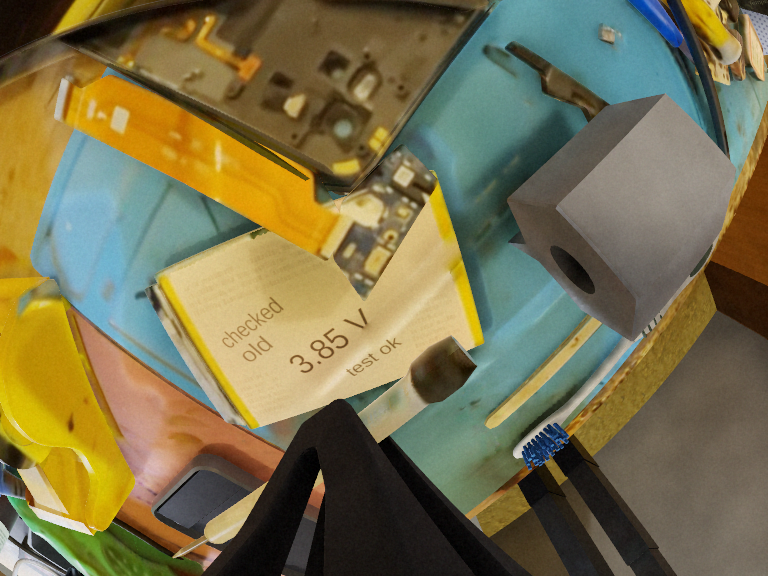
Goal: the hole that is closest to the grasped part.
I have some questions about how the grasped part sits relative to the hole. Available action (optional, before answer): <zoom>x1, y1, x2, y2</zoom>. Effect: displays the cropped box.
<zoom>360, 200, 660, 500</zoom>
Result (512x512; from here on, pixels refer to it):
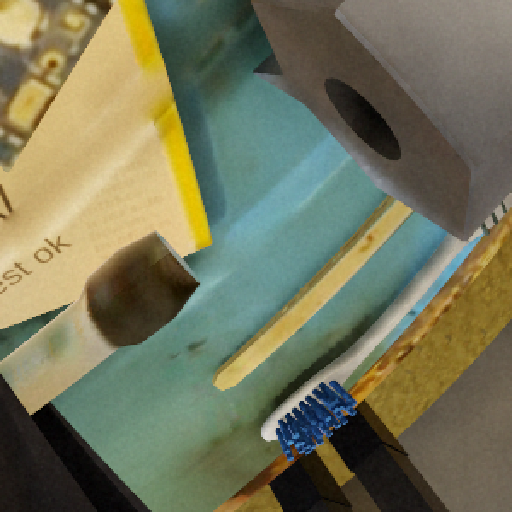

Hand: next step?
Shift the grasped part 3 mm down in the image and 6 mm away from the camera. Then push it straight in.

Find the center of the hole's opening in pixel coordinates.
[362, 119]

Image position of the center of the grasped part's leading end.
[178, 256]

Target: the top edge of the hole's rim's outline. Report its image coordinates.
[325, 79]

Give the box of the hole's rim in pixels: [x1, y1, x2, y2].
[324, 77, 400, 160]

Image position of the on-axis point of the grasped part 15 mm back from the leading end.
[89, 330]

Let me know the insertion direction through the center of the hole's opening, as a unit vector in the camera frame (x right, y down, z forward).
[0.73, -0.67, -0.13]

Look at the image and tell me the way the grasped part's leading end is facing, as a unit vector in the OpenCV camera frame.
[0.73, -0.67, -0.12]

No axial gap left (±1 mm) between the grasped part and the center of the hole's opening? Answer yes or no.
no

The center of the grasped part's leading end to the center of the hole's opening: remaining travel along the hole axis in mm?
31 mm

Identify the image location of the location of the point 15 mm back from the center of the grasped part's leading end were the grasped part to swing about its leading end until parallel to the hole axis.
[89, 330]

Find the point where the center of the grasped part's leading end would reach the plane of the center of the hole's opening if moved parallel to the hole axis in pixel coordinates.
[355, 92]

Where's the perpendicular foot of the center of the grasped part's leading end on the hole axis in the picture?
[196, 273]
